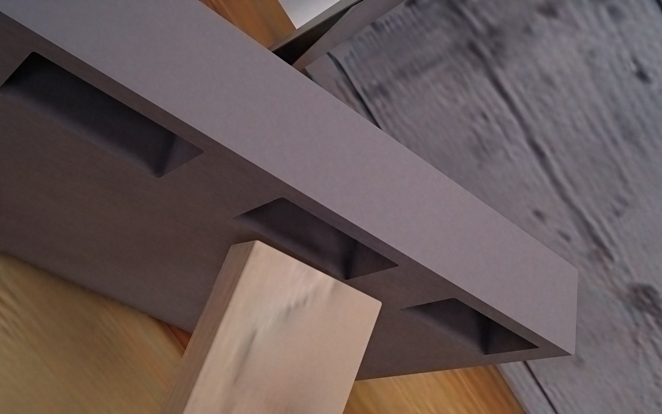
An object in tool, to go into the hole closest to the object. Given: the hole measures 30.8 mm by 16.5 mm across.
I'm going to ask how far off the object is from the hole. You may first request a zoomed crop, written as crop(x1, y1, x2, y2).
crop(170, 54, 530, 414)
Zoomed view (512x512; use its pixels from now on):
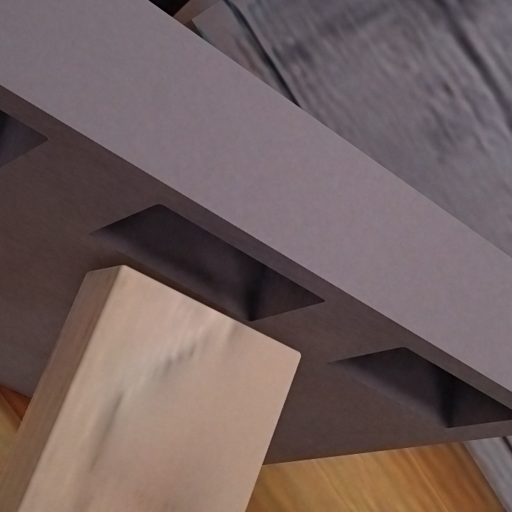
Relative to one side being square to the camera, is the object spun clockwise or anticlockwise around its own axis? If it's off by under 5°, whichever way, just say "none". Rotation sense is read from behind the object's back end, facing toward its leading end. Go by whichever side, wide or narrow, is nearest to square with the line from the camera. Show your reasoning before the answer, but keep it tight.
Across its leading end, its midline runs from (104, 266) to (278, 352)
Square to the camera, that would run from (97, 272) to (291, 349)
So it's rolled about 22° clockwise
Answer: Clockwise
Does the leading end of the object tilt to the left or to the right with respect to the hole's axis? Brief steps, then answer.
Leading end at (194, 311)
20 mm back along its center line: (139, 448)
If it were straight, that would be at (162, 450)
The difference has a component of 23.3 px to the left
At about 7.63 px/mm, that's 23.3 / 7.63 = 3.1 mm
Its back end leans asin(3.1 / 20) = 9° that way, so its leading end points to the right
Answer: Right
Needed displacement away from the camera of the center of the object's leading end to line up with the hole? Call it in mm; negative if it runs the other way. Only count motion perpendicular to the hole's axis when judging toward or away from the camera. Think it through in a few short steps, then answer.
Leading end at (194, 311), hole at (208, 268)
Gap along the axis ≈ 6.0 mm
Pushed straight in, it lands at (203, 272)
Its miss has a component of 5.6 px further from the camera
Scale that way ≈ 3.02 px/mm
Offset = 5.6 / 3.02 = 1.9 mm
Answer: -1.9
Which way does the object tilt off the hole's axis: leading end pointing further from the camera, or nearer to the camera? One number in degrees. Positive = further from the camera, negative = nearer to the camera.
-11
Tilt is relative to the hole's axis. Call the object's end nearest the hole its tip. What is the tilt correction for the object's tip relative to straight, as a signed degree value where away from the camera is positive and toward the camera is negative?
+11°
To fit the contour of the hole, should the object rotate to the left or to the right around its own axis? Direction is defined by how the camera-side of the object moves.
Right
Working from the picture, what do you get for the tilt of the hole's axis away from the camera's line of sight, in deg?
65°
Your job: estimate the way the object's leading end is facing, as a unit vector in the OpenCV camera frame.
[0.36, -0.89, 0.29]
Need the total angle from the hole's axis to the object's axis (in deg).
14°
